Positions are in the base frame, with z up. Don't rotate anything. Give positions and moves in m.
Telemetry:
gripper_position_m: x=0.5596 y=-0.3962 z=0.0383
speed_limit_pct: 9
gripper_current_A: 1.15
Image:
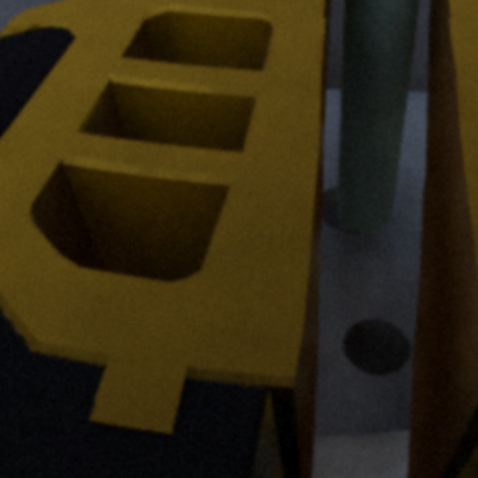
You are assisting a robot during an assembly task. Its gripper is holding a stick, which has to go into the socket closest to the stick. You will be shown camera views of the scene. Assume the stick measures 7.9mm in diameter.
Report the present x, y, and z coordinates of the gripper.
x=0.5596 y=-0.3962 z=0.0383
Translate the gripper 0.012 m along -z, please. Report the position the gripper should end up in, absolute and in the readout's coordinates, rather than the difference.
x=0.5596 y=-0.3962 z=0.0263
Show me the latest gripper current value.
1.15 A
